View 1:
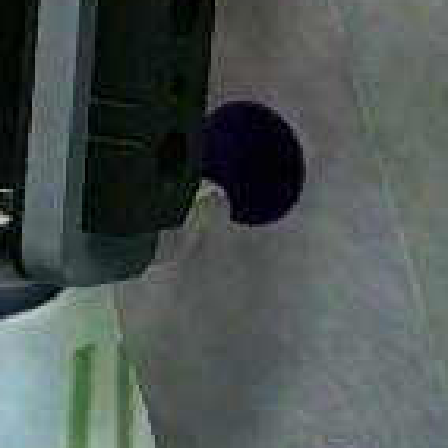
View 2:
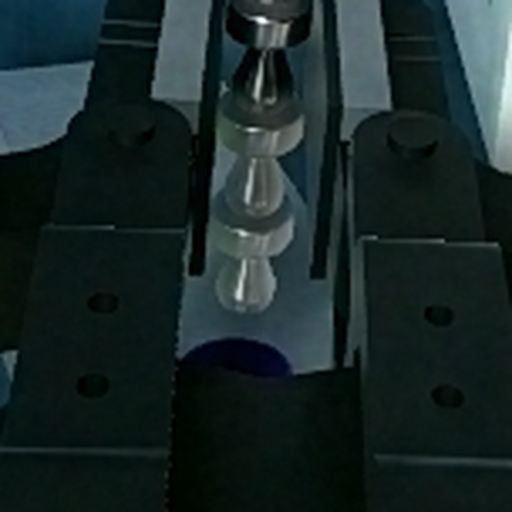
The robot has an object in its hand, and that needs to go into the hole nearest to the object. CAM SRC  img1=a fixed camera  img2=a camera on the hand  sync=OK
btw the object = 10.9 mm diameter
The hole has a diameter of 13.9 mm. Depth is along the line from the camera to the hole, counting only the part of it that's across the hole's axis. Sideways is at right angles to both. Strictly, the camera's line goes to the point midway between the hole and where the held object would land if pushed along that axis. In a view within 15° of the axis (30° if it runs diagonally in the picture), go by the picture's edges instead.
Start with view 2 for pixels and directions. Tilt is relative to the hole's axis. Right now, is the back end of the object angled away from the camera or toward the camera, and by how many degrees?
Toward the camera, 8 degrees
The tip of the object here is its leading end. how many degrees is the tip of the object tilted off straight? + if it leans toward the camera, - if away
-8°
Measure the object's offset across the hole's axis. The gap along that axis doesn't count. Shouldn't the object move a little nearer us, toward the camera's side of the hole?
Yes
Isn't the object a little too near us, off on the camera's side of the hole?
No
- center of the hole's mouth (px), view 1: [248, 163]
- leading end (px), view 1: [209, 208]
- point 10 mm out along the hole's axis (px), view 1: [207, 181]
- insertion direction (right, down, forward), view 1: [0.50, -0.20, 0.84]
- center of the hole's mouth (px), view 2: [235, 372]
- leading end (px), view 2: [244, 300]
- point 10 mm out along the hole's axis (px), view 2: [239, 305]
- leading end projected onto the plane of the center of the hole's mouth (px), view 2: [240, 355]
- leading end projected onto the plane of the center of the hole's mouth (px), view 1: [243, 193]
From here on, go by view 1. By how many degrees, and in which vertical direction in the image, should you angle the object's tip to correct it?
7° up
